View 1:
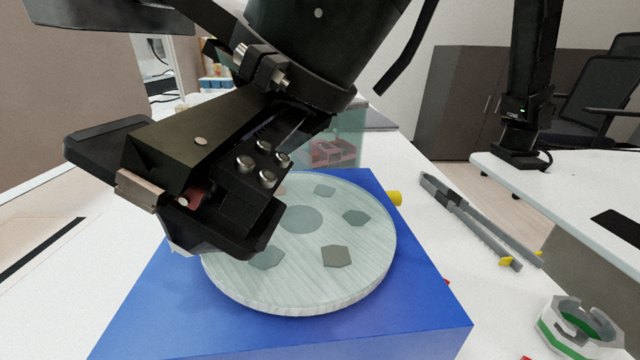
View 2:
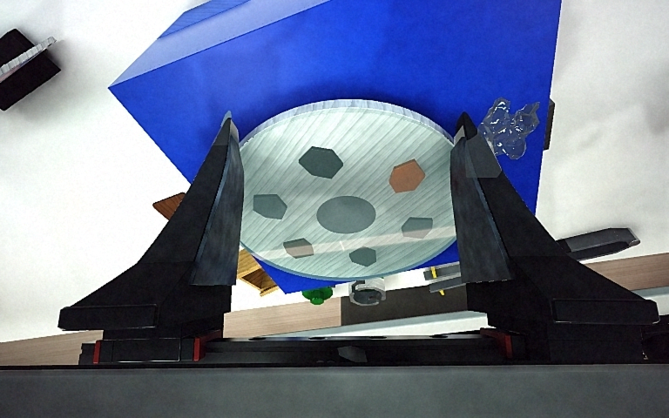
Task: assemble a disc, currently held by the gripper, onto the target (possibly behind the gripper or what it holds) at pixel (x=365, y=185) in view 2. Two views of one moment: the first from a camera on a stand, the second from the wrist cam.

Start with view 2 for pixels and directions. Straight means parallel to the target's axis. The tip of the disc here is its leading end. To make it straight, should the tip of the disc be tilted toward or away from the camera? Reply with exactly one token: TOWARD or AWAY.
AWAY
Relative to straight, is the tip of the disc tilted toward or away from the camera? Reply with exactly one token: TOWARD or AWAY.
TOWARD
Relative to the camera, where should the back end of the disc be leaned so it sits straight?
Toward the camera
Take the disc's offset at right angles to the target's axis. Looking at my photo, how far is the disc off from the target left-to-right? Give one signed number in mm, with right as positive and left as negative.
-11.0 mm
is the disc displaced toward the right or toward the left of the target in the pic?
toward the left
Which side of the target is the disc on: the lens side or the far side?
the far side
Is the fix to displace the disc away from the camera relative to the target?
No
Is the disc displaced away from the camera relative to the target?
Yes
